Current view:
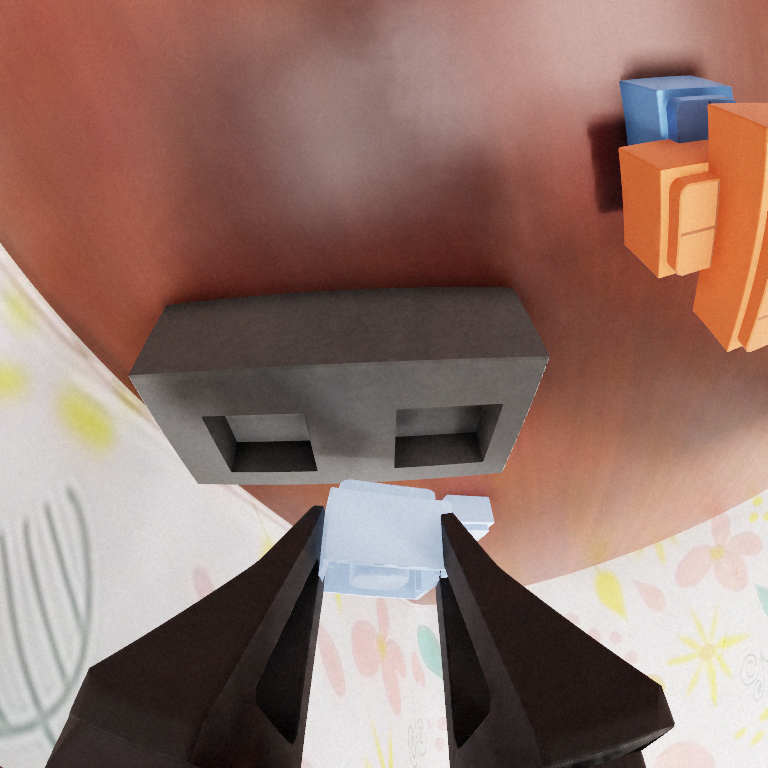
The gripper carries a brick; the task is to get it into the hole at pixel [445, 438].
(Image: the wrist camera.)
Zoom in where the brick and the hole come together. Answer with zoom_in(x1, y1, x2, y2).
zoom_in(40, 250, 510, 720)
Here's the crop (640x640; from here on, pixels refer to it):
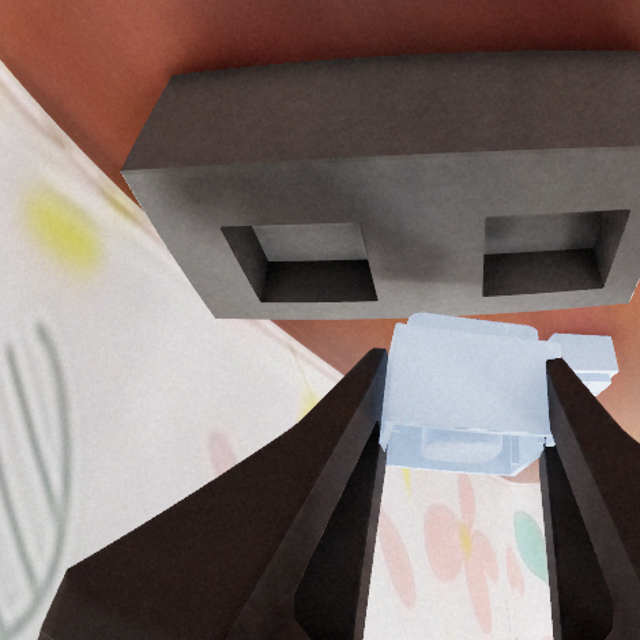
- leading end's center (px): (463, 347)
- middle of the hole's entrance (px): (551, 257)
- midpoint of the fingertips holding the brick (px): (464, 372)
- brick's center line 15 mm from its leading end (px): (461, 412)
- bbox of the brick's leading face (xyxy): [395, 308, 542, 377]
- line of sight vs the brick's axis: 62.7°
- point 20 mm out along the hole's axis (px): (564, 327)
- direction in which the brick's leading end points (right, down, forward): [0.02, -0.71, 0.71]

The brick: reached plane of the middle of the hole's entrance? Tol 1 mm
no
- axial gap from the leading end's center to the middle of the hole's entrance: 2.50 cm
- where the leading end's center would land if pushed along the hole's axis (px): (457, 254)
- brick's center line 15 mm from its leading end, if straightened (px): (467, 412)

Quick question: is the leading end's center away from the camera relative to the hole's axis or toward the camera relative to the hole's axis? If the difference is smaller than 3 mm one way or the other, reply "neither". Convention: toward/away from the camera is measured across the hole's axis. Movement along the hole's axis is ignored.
toward

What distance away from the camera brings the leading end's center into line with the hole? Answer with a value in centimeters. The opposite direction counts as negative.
+0.62

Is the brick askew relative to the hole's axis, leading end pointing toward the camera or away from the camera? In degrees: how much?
1.6° away

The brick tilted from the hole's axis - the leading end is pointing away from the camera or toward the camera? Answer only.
away

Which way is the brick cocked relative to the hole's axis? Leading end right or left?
right

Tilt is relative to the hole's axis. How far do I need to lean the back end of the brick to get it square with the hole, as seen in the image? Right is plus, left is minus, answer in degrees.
4.3°

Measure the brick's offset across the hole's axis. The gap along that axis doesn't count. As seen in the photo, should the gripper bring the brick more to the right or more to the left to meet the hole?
It should bring it more to the right.

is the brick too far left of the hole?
yes

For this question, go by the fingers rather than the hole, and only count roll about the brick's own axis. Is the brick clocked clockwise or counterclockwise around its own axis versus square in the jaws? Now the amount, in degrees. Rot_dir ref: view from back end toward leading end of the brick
12.9° clockwise

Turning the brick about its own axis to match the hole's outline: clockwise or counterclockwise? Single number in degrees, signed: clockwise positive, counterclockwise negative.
-12.9

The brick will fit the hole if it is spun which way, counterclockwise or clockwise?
counterclockwise

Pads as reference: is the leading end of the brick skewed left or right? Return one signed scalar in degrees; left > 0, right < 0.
0.0

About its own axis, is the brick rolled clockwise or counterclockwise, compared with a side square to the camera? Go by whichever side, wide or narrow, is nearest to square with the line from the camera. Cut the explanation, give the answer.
clockwise
